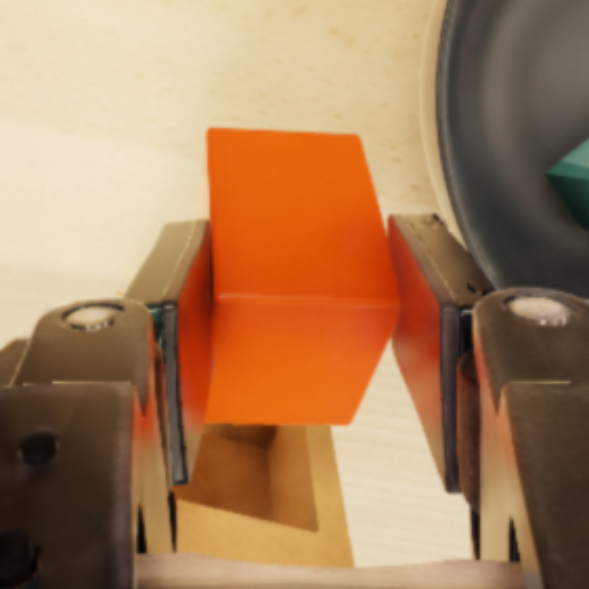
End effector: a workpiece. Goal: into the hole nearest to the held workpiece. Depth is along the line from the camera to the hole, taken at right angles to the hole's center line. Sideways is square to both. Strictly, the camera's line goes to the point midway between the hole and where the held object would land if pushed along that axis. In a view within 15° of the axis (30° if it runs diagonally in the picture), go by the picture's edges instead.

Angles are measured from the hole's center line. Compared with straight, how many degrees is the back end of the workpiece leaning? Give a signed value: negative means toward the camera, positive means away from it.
-21°
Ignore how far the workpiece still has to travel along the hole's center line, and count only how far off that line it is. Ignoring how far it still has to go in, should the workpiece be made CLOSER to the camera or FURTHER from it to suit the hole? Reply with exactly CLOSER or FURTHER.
FURTHER
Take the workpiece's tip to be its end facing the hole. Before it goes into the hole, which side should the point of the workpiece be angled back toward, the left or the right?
It should be angled back toward the left.
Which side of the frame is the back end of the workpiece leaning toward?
Left
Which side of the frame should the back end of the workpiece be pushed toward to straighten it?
Right
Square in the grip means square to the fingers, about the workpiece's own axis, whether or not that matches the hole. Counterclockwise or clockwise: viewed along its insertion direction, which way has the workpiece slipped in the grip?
It has slipped counterclockwise in the grip.
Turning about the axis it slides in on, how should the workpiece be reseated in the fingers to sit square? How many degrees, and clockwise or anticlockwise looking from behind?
5 degrees clockwise
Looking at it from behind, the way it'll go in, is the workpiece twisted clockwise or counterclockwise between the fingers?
counterclockwise
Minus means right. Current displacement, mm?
3.6 mm
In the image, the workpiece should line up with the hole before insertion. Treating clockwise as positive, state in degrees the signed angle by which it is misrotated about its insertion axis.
-6°
